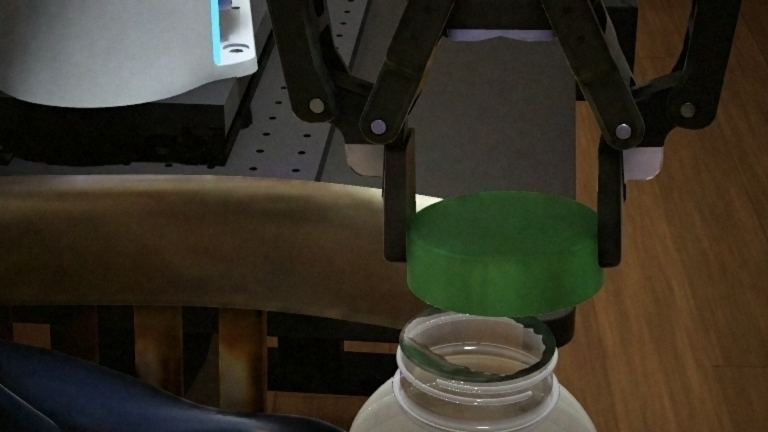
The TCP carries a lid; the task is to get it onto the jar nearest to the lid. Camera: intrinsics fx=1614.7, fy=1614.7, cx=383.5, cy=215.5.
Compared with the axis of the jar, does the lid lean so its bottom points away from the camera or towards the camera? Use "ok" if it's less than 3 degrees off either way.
towards
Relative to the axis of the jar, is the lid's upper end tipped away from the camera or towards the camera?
away
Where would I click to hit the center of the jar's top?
(476,338)
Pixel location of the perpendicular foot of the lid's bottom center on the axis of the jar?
(478,285)
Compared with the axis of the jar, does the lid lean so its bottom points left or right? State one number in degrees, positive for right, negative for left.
+3
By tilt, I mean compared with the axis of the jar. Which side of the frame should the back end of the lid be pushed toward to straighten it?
Right
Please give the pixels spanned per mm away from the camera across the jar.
1.7
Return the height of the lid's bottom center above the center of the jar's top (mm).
18.8
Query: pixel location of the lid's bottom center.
(505,278)
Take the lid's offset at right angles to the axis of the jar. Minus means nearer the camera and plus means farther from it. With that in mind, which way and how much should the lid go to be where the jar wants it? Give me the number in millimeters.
-5.4 mm
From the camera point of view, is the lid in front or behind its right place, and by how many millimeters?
Behind, 5.4 mm
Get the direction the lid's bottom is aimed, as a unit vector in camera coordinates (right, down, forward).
[0.04, 0.94, 0.34]
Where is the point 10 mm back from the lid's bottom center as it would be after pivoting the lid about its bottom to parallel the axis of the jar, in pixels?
(506,249)
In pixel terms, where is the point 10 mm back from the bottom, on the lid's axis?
(505,247)
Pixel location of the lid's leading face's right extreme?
(604,277)
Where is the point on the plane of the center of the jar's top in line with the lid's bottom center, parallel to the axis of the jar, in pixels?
(503,331)
